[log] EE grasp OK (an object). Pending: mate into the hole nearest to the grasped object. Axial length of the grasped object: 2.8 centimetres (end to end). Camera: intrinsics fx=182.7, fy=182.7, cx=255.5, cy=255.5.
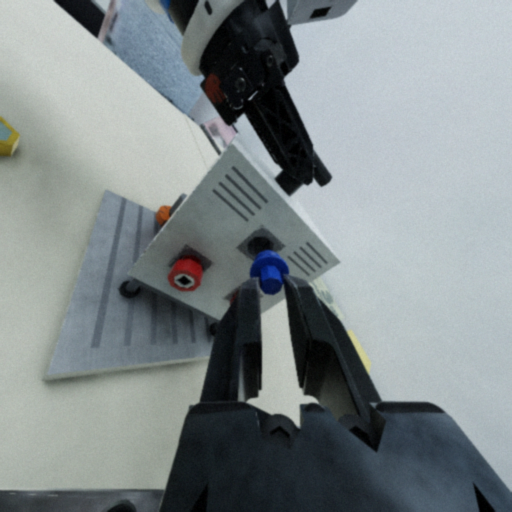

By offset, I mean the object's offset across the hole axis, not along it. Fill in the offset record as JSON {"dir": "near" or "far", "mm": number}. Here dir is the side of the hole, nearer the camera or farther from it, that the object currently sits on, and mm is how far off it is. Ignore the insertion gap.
{"dir": "near", "mm": 2.7}
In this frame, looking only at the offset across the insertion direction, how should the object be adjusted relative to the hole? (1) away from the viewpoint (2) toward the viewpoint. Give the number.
1
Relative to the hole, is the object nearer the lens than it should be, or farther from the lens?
Nearer
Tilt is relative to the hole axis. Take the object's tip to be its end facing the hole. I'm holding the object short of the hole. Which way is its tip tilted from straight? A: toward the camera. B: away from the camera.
B
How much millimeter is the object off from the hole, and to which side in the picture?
3.9 mm to the right
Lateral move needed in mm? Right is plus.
-3.9 mm
